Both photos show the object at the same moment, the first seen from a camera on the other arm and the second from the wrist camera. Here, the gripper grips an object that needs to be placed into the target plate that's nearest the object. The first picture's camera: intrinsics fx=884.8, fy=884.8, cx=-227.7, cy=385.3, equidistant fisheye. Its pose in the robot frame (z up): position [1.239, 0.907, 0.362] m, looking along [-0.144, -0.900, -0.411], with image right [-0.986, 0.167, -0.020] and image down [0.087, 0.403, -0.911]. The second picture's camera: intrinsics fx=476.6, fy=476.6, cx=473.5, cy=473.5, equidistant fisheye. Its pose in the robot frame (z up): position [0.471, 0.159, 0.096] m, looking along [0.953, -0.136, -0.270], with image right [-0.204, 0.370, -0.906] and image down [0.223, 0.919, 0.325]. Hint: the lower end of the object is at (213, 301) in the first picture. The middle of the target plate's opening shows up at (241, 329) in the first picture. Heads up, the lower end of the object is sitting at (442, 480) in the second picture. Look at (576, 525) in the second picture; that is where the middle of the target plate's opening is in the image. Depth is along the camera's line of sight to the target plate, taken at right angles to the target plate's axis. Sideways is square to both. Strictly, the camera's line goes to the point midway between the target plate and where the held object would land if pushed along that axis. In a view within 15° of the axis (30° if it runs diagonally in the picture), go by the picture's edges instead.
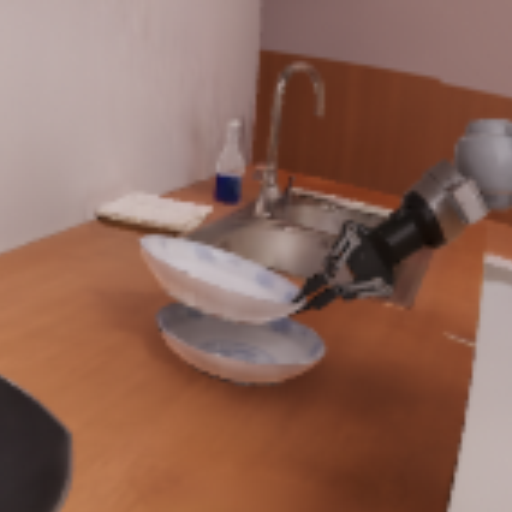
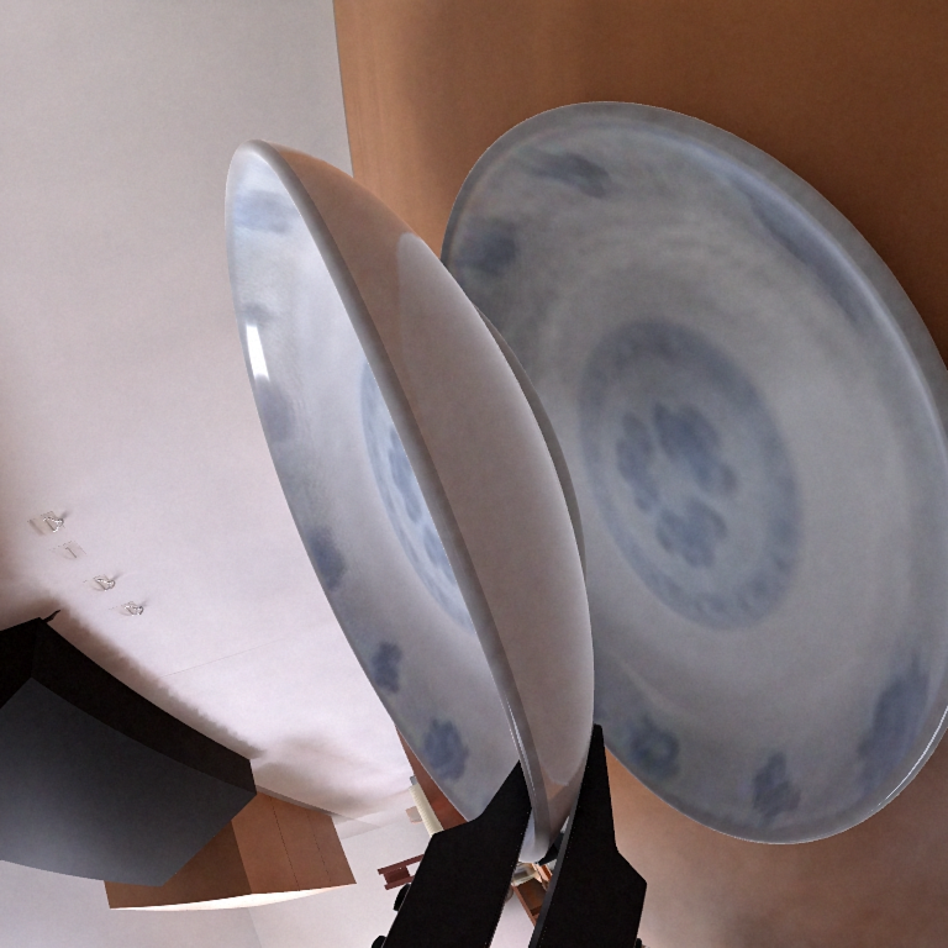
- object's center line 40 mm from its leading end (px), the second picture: (322, 528)
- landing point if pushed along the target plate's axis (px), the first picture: (210, 321)
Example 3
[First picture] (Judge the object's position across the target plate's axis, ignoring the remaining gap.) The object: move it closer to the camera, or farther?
Closer
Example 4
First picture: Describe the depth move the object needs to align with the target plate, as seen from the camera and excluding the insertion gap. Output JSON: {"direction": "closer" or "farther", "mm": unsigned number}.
{"direction": "closer", "mm": 4.9}
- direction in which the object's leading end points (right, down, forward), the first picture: [-0.15, 0.89, 0.44]
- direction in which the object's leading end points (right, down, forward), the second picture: [0.84, -0.34, 0.43]
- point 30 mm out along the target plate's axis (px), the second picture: (476, 568)
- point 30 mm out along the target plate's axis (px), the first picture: (245, 303)
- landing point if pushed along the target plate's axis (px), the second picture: (511, 456)
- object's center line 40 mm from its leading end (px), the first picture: (223, 268)
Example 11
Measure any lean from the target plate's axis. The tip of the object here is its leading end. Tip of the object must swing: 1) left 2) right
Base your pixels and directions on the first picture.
2
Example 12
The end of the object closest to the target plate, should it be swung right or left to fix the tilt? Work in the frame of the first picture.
It should be swung right.
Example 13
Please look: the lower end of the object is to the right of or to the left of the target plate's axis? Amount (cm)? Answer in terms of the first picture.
left, 3.74 cm
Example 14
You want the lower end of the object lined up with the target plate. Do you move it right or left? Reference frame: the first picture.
right
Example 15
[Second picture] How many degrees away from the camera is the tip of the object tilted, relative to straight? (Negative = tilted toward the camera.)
9.5°
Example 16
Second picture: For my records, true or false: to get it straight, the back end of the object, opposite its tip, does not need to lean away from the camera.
False
